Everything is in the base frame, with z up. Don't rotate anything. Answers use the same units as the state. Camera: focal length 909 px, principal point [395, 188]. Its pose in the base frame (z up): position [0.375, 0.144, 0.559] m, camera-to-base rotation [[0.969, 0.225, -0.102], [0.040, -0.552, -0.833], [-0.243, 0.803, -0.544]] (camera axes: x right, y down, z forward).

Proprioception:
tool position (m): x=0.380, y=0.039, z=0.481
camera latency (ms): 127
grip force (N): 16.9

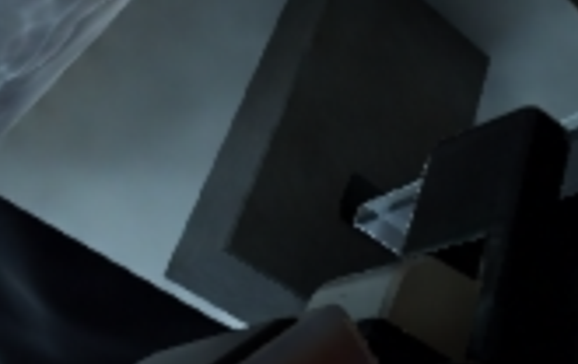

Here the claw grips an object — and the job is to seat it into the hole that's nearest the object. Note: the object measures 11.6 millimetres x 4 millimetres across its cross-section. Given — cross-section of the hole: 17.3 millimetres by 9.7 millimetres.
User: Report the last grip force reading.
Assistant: 16.9 N
